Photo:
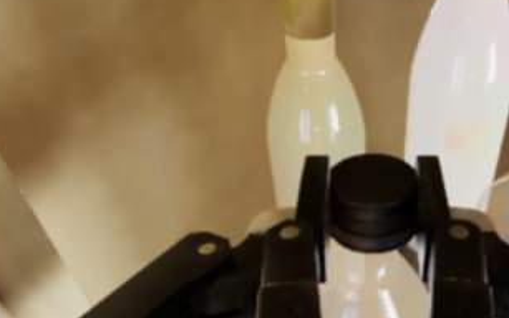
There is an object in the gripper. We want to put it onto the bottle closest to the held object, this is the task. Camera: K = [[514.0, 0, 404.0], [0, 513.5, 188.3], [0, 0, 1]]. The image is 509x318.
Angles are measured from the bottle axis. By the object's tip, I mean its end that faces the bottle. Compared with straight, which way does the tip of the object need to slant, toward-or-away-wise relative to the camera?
Away from the camera
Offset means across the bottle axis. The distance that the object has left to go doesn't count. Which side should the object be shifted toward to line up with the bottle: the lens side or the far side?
the far side
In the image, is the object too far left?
No
